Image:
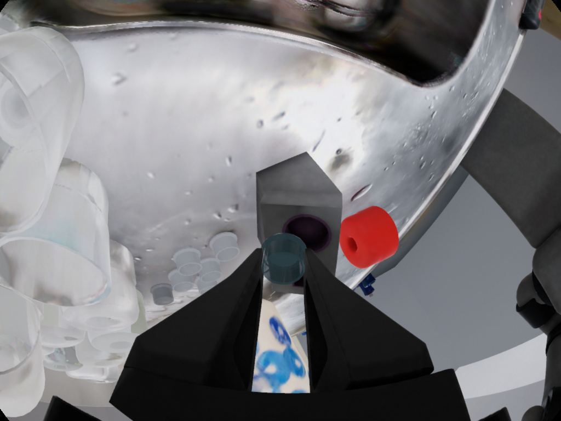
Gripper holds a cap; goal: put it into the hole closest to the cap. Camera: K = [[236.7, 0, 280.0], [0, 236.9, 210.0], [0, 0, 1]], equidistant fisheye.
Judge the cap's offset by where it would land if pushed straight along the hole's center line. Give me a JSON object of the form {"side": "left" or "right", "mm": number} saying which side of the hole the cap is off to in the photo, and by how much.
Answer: {"side": "left", "mm": 9}
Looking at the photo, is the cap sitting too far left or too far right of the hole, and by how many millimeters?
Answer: Too far left, 9 mm
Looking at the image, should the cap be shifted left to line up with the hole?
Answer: No
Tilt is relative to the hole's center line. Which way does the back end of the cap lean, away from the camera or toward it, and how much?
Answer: Toward the camera, 9 degrees.
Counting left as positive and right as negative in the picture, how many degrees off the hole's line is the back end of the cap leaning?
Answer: -9°
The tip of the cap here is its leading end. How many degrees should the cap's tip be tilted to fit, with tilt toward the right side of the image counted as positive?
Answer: 9°
